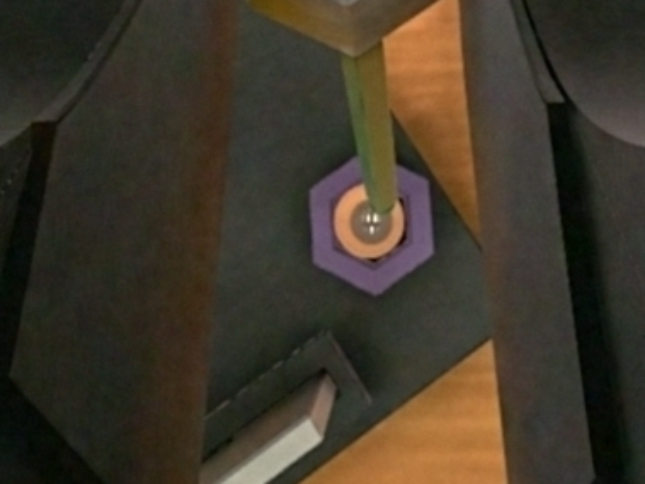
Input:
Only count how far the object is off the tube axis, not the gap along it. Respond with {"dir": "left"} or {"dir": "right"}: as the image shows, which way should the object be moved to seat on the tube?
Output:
{"dir": "left"}

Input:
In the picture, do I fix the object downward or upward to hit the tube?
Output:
Fix it downward in the picture.

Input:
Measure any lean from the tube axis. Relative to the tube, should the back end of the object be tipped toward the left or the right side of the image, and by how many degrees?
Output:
Toward the right side, 2 degrees

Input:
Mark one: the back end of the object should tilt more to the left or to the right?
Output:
right

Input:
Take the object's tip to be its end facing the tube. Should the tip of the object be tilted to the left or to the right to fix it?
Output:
The tip should be tilted to the left.

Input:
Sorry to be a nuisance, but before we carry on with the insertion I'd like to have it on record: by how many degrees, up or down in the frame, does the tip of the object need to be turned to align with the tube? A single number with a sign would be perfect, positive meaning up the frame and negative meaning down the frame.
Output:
+10°

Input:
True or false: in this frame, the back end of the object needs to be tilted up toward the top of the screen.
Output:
False

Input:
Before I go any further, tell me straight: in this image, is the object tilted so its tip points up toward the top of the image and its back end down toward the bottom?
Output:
No
